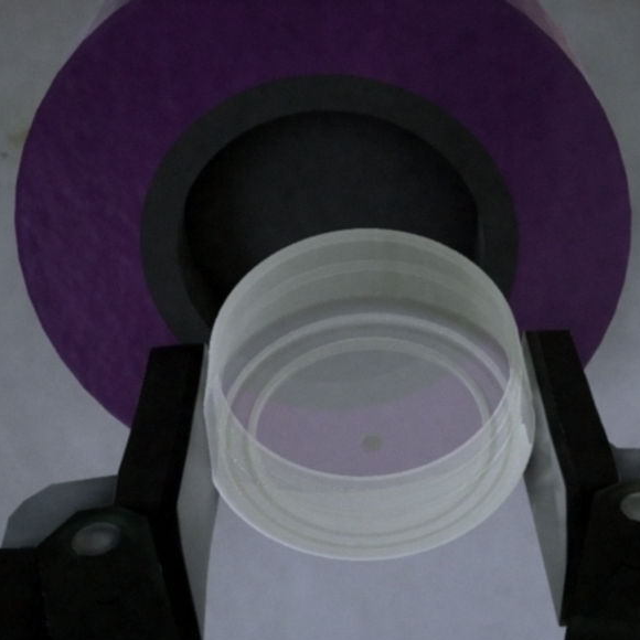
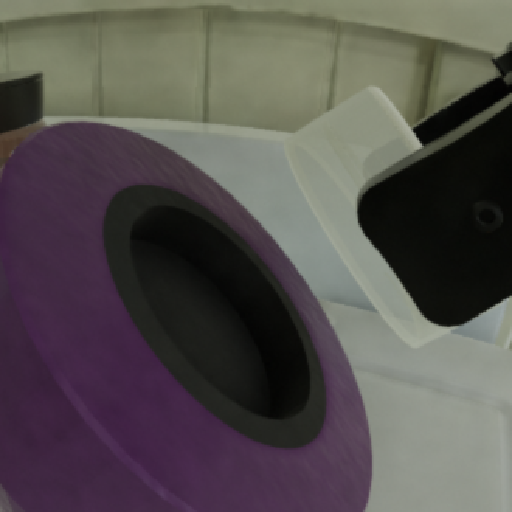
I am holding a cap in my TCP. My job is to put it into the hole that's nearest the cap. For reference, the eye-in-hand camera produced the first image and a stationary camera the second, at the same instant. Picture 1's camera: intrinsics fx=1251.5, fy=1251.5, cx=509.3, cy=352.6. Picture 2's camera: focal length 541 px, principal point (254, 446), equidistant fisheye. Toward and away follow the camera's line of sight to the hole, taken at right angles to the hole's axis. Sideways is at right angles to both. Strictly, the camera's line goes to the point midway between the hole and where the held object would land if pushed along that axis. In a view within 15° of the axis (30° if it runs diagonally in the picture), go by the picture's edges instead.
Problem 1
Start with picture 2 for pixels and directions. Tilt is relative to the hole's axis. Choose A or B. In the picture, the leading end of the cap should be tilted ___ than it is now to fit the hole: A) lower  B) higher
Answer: A
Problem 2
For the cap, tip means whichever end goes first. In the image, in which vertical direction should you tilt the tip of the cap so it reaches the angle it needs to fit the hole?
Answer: Down
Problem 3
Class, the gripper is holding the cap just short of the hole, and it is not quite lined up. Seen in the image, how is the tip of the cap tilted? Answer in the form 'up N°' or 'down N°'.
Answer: up 3°
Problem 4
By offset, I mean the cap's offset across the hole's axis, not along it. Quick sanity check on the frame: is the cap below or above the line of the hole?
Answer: Below
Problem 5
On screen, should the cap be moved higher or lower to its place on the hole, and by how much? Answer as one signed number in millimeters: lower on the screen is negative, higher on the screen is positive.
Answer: +3.6 mm
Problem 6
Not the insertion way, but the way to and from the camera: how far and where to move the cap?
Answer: 5.5 mm closer to the camera
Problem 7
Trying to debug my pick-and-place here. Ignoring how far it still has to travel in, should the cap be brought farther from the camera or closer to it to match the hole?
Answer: Closer
